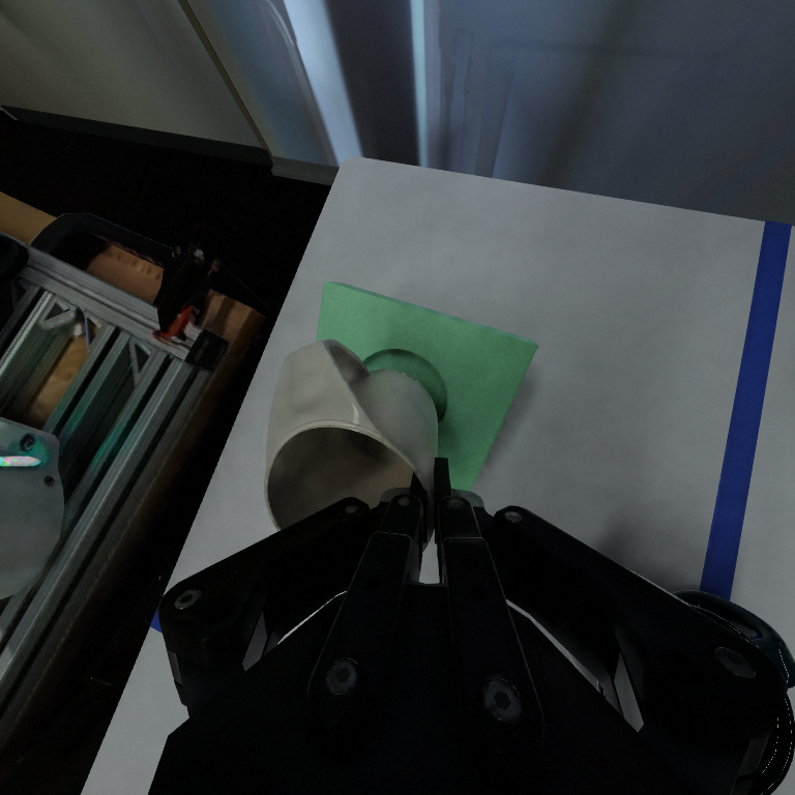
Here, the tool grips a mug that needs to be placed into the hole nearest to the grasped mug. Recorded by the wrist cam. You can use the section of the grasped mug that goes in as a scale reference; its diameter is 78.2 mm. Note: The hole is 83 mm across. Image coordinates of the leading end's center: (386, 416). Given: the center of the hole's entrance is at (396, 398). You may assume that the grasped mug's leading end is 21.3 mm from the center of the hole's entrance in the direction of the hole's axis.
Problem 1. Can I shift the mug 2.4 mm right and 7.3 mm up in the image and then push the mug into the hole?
No. Tilt the mug's rear end 6 degrees left, pivoting on its leading end. Then make that move, and push it straight in.
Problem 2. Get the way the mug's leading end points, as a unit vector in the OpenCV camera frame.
[0.15, -0.33, 0.93]
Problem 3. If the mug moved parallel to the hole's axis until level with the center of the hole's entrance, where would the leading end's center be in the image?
(394, 406)
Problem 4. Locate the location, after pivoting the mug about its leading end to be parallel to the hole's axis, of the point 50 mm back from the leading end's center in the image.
(363, 448)
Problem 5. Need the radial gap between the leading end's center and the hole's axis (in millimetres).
7.7 mm
